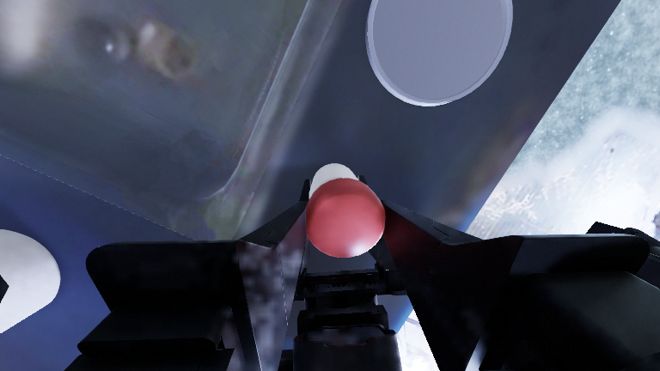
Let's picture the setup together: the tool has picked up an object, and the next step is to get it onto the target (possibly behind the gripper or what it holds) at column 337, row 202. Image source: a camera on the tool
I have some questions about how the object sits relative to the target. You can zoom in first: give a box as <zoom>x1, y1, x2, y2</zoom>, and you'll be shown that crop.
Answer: <zoom>290, 160, 400, 270</zoom>
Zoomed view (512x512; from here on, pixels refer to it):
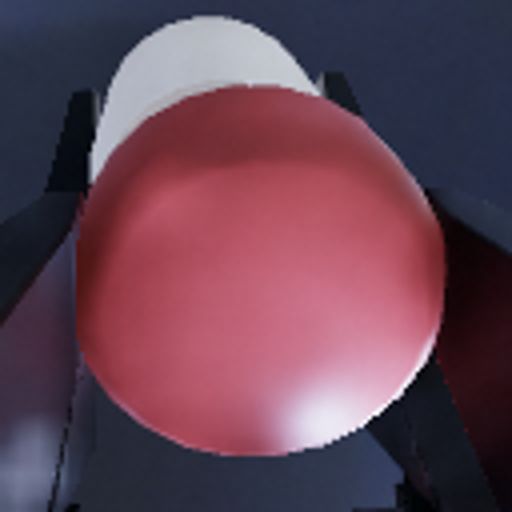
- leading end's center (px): (248, 249)
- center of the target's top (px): (222, 199)
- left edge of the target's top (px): (103, 223)
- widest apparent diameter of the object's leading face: 342 px
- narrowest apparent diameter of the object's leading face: 310 px
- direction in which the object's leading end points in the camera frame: [-0.04, -0.30, 0.95]
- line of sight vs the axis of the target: 17 degrees
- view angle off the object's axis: 26 degrees
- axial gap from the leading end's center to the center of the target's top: 17 mm
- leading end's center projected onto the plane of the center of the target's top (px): (239, 209)
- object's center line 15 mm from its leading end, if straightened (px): (259, 296)
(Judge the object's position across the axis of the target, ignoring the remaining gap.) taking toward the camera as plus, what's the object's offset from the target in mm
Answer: -2 mm
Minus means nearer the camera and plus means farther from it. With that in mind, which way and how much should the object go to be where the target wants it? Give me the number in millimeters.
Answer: -2 mm
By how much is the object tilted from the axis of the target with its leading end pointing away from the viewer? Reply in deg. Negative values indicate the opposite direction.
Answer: -6
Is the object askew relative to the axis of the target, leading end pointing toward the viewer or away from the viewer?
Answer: toward
